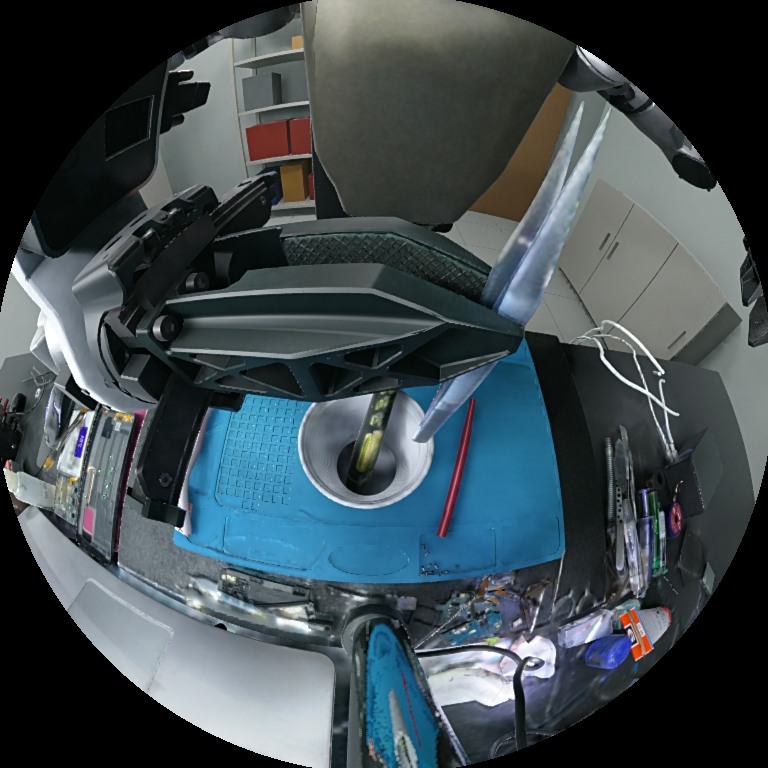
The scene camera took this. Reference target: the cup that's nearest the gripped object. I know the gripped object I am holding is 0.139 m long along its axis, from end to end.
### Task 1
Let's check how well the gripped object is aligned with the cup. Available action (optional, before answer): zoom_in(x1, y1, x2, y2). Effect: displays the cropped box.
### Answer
zoom_in(240, 230, 590, 580)
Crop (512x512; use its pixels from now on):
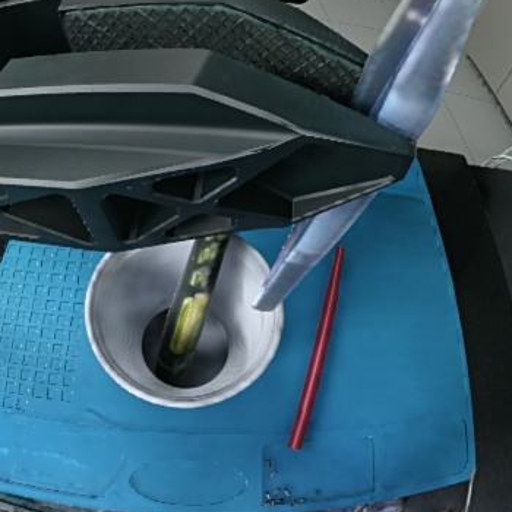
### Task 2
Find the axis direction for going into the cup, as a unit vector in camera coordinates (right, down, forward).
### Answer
[-0.07, 0.50, 0.86]
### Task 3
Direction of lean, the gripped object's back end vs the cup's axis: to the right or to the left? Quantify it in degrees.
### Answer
1.0° right
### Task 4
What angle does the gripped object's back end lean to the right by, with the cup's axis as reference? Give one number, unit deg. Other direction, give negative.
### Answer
+1.0
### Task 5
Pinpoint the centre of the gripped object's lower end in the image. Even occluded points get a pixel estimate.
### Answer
(262, 309)
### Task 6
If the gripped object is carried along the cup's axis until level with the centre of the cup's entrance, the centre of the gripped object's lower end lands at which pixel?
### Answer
(261, 311)
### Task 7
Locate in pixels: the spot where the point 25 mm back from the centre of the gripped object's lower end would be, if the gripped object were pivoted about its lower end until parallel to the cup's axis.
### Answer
(279, 282)
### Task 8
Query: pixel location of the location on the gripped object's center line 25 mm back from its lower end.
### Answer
(280, 283)
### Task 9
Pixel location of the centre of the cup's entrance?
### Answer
(184, 305)
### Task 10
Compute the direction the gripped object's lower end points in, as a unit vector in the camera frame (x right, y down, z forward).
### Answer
[-0.09, 0.50, 0.86]
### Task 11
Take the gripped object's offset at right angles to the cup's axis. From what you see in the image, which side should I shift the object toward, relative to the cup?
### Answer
The left
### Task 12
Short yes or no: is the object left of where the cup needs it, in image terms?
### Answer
No
